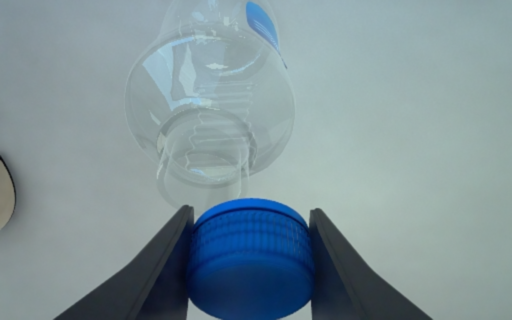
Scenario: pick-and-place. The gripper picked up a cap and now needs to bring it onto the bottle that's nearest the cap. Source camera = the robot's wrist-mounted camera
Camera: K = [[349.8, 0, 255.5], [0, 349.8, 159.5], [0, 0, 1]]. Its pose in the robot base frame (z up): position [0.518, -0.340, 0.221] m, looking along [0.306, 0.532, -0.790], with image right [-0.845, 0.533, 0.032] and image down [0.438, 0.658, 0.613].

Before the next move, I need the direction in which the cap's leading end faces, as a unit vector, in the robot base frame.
[-0.03, -0.03, -1.00]
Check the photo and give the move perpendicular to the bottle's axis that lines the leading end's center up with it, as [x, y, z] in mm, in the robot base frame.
[7.4, -13.5, 0.0]
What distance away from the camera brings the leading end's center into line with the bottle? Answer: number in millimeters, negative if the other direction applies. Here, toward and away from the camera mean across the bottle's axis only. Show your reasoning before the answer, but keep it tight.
Leading end at (250, 238), bottle at (202, 185)
Gap along the axis ≈ 13.6 mm
Pushed straight on, it lands at (249, 202)
Its miss has a component of 15.6 px away from the camera
Scale that way ≈ 2.47 px/mm
Offset = 15.6 / 2.47 = 6.3 mm
So: -6.3
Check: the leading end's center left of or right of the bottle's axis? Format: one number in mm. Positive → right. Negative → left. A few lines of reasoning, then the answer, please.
Leading end at (250, 238), bottle at (202, 185)
Gap along the axis ≈ 13.6 mm
Pushed straight on, it lands at (249, 202)
Its miss has a component of 47.7 px right
Scale that way ≈ 3.39 px/mm
Offset = 47.7 / 3.39 = 14.1 mm
So: +14.1
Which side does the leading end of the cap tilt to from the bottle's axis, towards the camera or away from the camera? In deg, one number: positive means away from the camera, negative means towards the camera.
-3
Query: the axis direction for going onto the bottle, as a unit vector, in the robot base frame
[0.00, 0.00, -1.00]
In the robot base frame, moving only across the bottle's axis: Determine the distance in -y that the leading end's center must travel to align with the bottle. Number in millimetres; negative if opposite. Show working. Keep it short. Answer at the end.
Move right ≈ -14.1 mm, along [-0.80, 0.60, 0.00]
Move away from the camera ≈ -6.3 mm, along [0.60, 0.80, 0.00]
y: -14.1 × 0.6 + -6.3 × 0.8 = -13.5 mm
So: +13.5
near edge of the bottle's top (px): (202, 147)
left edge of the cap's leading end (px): (191, 236)
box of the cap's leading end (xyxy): [191, 197, 309, 270]
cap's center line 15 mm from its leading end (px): (251, 289)
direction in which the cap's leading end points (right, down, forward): [-0.02, -0.65, 0.76]
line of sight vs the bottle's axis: 42°
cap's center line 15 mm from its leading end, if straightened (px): (251, 287)
